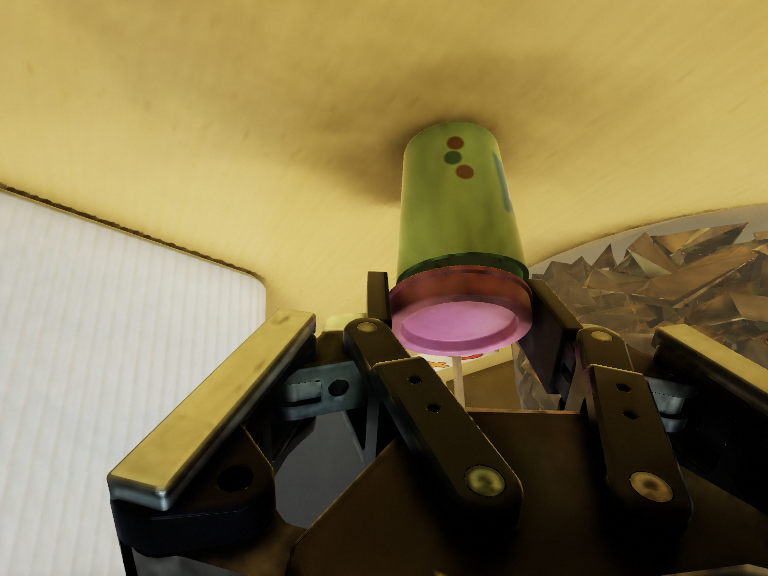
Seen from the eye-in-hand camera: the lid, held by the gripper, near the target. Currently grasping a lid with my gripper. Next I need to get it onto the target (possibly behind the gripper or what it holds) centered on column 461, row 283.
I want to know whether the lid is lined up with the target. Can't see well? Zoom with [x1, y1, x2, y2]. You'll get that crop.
[300, 160, 550, 410]
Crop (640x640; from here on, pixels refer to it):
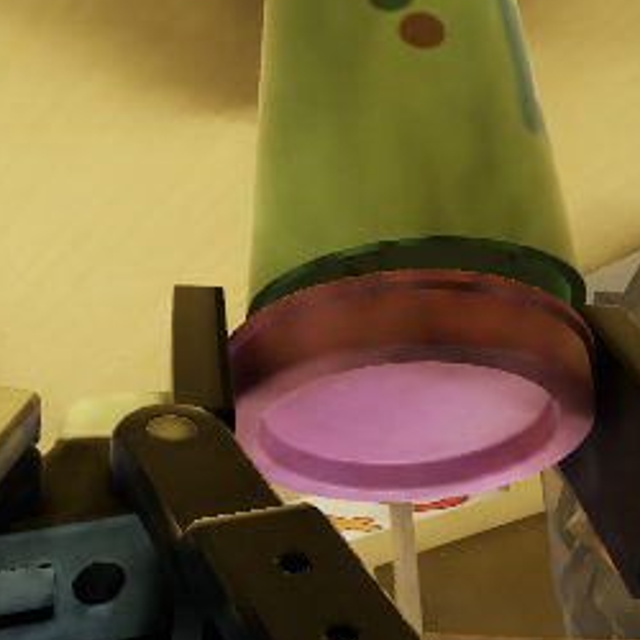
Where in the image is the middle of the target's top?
(413, 316)
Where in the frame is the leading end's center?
(400, 369)
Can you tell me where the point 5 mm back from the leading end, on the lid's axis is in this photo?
(403, 403)
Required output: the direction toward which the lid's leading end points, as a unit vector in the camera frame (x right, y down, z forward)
[0.00, -0.87, 0.50]
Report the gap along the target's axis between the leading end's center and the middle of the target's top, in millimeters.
7.6
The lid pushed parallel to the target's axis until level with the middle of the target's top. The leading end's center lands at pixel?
(396, 316)
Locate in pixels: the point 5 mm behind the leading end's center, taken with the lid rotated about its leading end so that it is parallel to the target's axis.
(403, 405)
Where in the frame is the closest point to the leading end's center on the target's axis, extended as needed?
(418, 369)
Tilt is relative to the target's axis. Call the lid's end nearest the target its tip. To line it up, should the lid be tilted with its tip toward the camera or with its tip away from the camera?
Tilt it 6° with its tip toward the camera.
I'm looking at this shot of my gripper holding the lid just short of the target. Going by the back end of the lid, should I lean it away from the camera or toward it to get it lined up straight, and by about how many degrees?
Away from the camera, 6°
